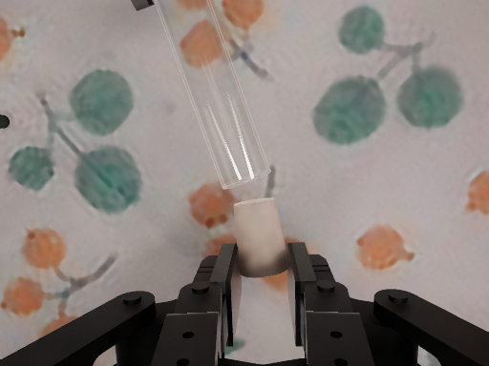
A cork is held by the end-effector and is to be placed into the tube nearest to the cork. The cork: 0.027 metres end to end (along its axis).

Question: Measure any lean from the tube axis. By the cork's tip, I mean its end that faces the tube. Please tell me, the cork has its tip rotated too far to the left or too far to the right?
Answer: Too far to the right.
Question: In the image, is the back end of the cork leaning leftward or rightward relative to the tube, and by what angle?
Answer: Leftward, 11°
